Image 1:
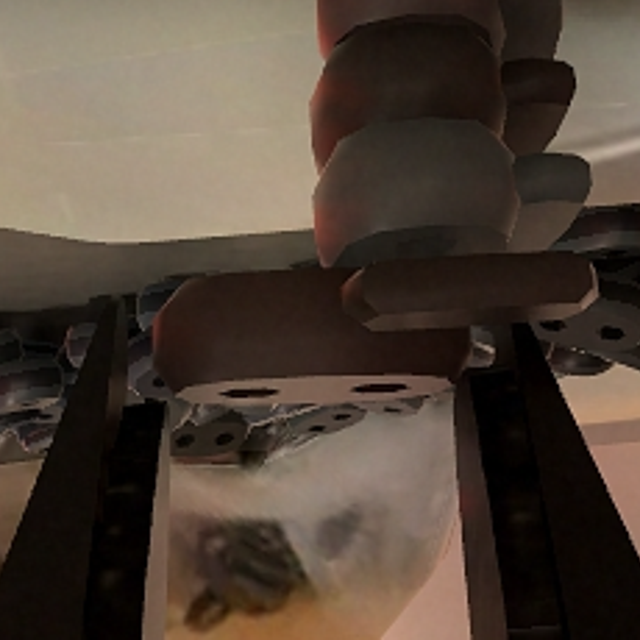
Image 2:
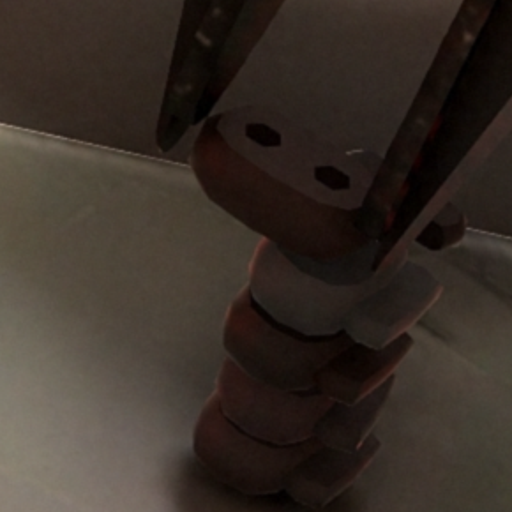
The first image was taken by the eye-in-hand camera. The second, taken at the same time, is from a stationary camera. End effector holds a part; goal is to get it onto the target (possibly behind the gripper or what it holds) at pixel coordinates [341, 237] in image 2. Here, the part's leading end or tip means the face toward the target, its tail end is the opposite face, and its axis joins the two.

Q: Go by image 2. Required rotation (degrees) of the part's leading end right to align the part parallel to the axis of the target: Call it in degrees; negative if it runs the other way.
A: -1
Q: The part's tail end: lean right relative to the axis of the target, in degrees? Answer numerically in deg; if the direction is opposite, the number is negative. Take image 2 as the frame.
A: -1
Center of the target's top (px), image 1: (417, 262)
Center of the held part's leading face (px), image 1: (311, 288)
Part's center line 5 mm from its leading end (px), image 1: (314, 358)
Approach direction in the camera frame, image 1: [-0.07, -0.93, 0.36]
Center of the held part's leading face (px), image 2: (275, 207)
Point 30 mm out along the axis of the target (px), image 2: (445, 20)
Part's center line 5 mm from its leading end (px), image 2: (290, 172)
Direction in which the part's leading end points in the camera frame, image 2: [-0.30, 0.78, 0.55]
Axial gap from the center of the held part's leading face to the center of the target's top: 1 mm
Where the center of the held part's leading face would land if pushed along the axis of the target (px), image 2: (273, 212)
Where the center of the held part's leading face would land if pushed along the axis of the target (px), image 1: (311, 279)
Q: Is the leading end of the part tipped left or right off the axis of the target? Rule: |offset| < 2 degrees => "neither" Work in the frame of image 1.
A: neither
